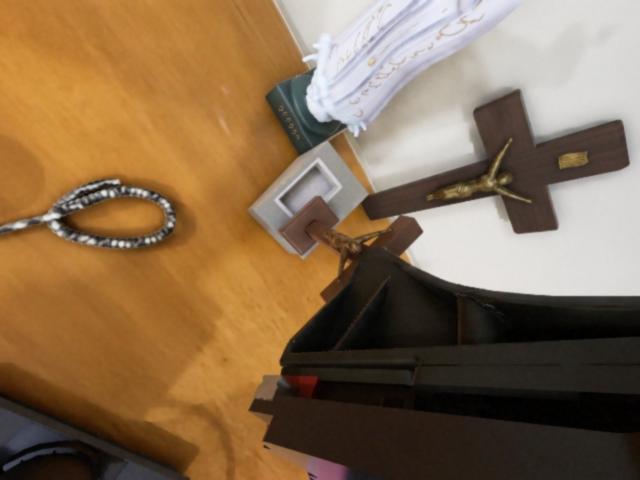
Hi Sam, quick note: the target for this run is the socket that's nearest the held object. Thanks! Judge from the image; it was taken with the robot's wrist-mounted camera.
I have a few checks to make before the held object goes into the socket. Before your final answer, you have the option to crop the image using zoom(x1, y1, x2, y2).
zoom(190, 110, 410, 330)
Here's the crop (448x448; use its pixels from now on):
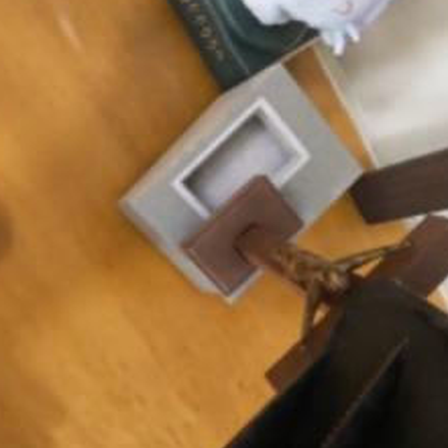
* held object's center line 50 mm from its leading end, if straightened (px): [269, 250]
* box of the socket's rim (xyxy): [179, 105, 303, 232]
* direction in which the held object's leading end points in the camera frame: [-0.31, -0.18, 0.93]
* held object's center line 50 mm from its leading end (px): [270, 248]
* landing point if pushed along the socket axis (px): [234, 230]
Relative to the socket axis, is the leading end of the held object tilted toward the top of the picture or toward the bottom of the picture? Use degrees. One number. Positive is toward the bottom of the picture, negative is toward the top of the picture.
1
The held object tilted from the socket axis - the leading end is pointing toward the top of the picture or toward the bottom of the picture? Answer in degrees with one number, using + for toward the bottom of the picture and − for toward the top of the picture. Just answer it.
1
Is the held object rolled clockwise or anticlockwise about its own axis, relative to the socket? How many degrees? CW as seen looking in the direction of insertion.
clockwise, 2 deg
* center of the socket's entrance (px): [243, 169]
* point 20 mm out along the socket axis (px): [254, 171]
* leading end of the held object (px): [238, 233]
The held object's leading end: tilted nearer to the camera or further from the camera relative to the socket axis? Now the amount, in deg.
0 deg
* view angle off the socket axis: 16 deg
